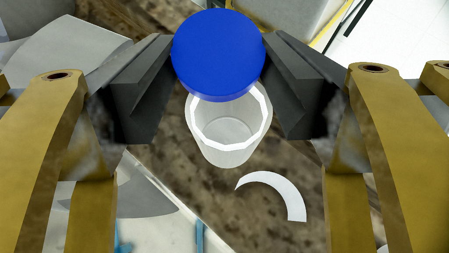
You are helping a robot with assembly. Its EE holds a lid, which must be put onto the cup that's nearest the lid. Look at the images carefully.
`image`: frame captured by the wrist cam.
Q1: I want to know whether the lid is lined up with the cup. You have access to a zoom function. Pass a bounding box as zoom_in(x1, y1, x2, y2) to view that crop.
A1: zoom_in(110, 10, 350, 250)
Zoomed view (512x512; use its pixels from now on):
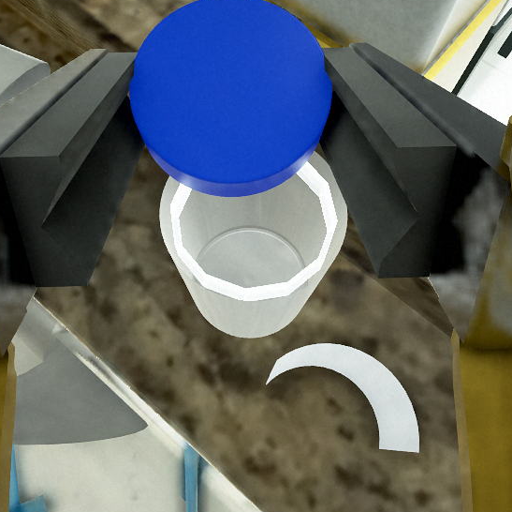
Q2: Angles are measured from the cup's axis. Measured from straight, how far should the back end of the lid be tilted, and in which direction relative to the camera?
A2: 10°, away from the camera
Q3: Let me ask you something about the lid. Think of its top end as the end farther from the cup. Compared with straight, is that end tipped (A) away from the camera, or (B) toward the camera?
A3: B
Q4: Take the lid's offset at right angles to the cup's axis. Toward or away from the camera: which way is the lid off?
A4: Away from the camera
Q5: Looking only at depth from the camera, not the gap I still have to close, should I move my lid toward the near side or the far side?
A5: Toward the near side.
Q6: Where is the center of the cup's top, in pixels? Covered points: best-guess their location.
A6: (253, 213)
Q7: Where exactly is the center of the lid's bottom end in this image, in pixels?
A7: (231, 106)
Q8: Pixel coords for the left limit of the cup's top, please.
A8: (169, 212)
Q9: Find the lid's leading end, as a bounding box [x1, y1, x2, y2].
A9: [137, 21, 325, 197]
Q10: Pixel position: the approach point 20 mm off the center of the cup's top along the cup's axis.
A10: (255, 170)
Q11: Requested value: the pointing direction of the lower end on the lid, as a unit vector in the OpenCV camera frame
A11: [-0.01, 0.18, 0.98]
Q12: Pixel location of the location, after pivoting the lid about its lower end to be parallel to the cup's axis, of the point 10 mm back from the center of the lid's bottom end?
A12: (230, 78)
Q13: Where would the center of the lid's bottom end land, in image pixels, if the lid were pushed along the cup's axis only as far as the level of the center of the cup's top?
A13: (232, 121)
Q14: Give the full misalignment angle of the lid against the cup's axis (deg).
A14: 10
